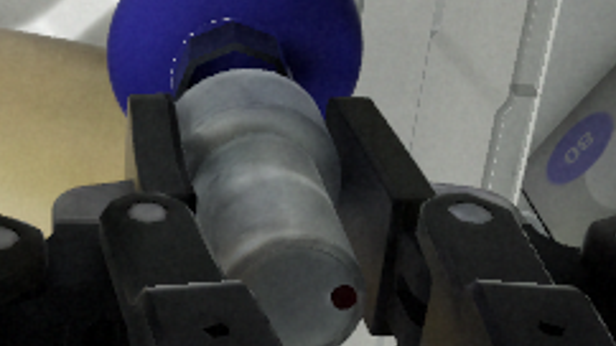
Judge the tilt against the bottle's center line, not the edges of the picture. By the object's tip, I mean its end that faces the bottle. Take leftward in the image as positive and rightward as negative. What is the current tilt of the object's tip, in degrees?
7°
